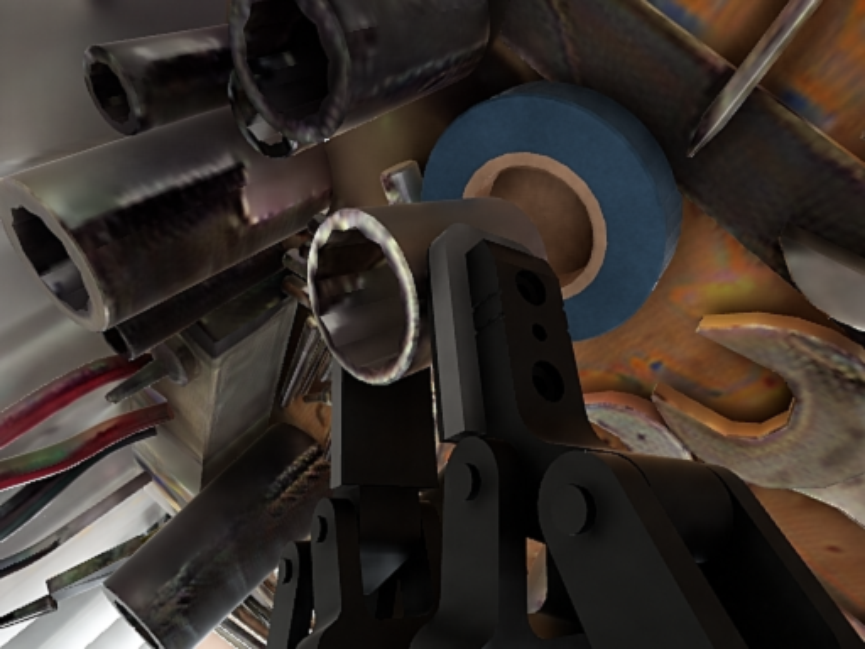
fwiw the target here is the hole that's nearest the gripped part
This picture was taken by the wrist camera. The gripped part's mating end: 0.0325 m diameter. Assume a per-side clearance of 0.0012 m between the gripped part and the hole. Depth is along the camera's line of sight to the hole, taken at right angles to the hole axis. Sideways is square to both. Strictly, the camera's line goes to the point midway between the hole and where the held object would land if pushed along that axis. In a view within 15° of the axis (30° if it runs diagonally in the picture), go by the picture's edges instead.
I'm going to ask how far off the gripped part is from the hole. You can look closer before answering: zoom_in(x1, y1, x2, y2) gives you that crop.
zoom_in(320, 130, 690, 500)
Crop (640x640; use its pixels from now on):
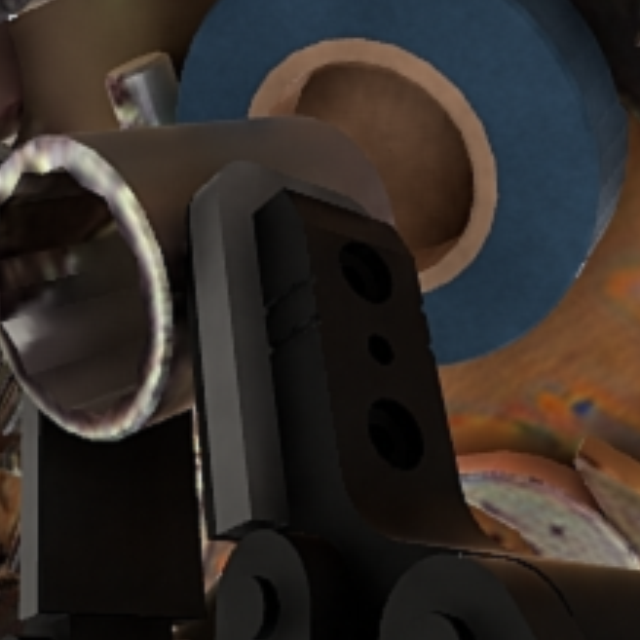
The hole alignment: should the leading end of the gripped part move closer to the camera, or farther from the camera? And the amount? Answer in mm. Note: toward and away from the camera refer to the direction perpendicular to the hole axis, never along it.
Closer, 0.6 mm
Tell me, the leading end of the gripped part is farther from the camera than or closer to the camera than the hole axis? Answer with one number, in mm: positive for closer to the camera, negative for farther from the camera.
-0.6
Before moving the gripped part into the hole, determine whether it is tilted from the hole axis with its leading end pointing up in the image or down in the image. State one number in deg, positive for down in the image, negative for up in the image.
18
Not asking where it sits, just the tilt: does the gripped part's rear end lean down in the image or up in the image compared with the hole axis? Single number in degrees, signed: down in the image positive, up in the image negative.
-18
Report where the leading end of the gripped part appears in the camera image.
(297, 234)
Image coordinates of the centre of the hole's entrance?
(360, 176)
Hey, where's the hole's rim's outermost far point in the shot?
(293, 236)
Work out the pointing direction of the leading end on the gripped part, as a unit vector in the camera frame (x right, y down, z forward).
[0.71, -0.23, 0.66]
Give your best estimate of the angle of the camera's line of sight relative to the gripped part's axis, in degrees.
41°
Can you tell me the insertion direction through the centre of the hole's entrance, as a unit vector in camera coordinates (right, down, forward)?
[0.55, -0.50, 0.67]
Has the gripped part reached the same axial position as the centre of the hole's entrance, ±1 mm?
No
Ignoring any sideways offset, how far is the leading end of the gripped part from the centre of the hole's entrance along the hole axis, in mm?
19.5 mm
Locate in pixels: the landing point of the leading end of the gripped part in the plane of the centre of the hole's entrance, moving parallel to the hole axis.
(359, 179)
